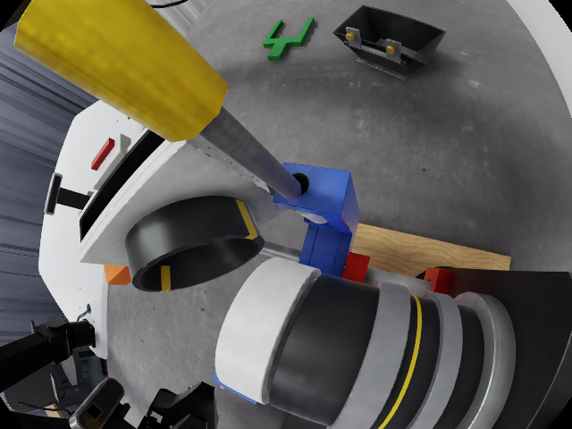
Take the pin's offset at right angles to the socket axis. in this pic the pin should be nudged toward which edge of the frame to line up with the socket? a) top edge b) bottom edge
a
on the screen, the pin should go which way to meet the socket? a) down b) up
b
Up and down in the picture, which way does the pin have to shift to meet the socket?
Up
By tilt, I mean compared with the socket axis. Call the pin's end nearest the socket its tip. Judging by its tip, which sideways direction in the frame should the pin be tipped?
Left
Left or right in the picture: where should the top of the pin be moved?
Right
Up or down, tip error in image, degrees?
Down 3°
